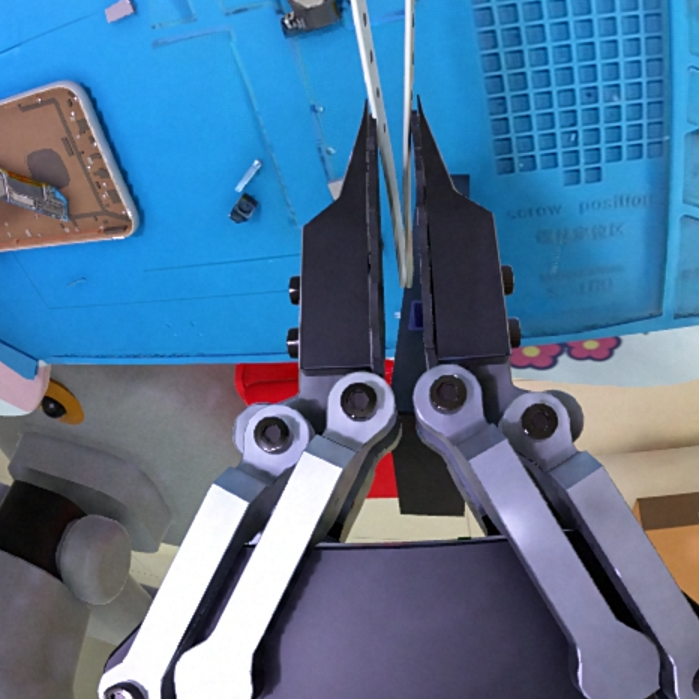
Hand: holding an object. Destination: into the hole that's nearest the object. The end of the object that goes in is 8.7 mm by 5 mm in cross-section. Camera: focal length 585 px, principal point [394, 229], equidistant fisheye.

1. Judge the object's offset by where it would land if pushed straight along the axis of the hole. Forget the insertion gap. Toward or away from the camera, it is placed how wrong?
Too far away from the camera

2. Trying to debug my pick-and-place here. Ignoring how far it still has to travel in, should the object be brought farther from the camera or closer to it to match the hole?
Closer

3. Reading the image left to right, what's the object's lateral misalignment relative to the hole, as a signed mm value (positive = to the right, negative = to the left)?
-3.6 mm

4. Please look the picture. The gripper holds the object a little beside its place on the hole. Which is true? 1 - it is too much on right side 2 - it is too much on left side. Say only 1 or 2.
2

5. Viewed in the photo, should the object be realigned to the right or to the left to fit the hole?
Right
